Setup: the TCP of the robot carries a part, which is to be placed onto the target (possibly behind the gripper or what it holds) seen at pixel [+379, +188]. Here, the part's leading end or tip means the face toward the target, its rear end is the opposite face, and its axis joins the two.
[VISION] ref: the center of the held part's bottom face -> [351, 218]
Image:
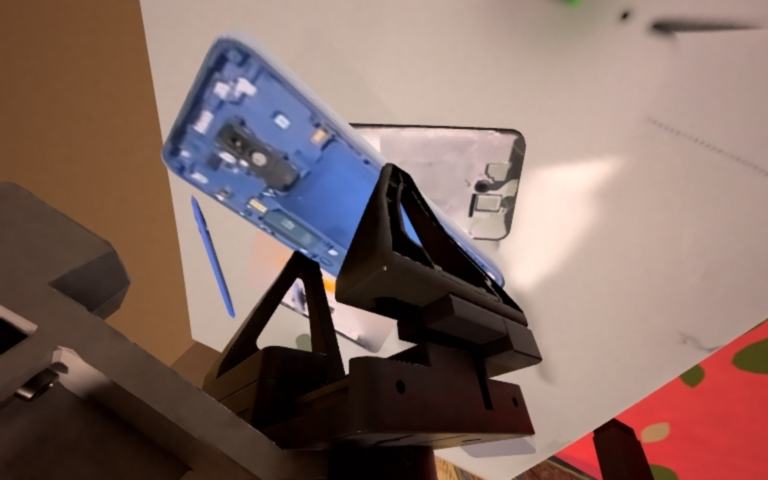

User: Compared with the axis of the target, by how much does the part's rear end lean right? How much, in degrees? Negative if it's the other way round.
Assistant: +10
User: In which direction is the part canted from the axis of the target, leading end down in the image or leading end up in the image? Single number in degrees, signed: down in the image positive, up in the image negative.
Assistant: -11
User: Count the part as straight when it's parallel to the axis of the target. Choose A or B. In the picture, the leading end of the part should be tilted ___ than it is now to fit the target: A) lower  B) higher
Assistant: A
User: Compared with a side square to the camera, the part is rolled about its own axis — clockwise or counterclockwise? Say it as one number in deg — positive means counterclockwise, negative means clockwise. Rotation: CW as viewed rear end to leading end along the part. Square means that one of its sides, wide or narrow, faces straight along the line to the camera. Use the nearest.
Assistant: -24
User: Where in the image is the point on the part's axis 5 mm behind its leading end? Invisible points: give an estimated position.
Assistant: [349, 224]
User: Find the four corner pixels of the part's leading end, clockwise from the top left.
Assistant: [230, 12], [509, 273], [410, 319], [169, 154]
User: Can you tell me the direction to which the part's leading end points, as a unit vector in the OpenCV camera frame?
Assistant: [0.13, -0.66, 0.74]
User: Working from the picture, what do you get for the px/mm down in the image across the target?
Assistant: 1.4
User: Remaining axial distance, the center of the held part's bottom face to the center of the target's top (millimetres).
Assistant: 49 mm
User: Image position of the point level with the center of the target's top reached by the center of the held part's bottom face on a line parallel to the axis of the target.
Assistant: [380, 186]
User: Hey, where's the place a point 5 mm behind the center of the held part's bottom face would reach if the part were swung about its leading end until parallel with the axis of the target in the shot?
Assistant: [347, 222]
